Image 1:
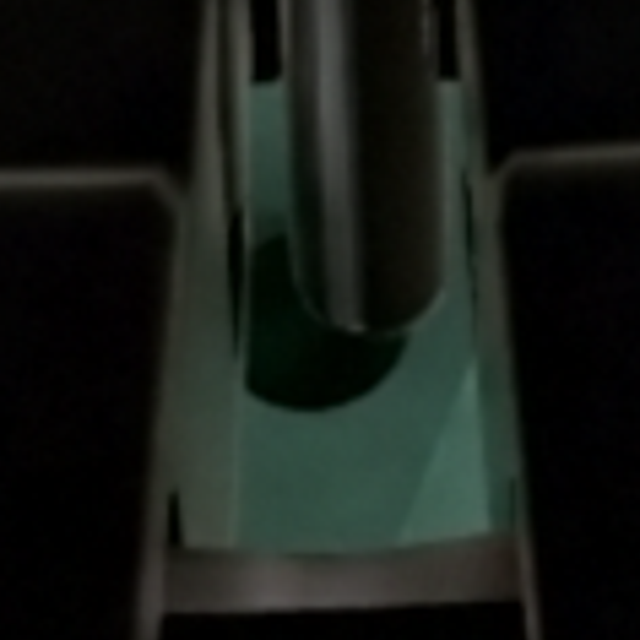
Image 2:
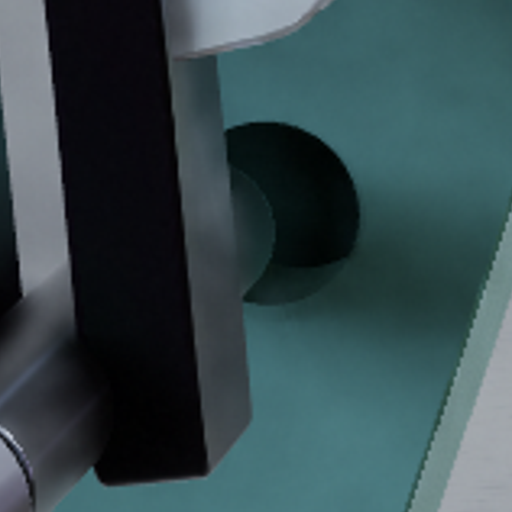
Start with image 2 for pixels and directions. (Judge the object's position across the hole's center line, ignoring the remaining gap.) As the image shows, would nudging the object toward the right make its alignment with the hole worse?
No
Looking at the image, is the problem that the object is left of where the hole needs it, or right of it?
It's left of it.
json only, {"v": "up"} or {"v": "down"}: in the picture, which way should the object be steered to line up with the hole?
{"v": "up"}
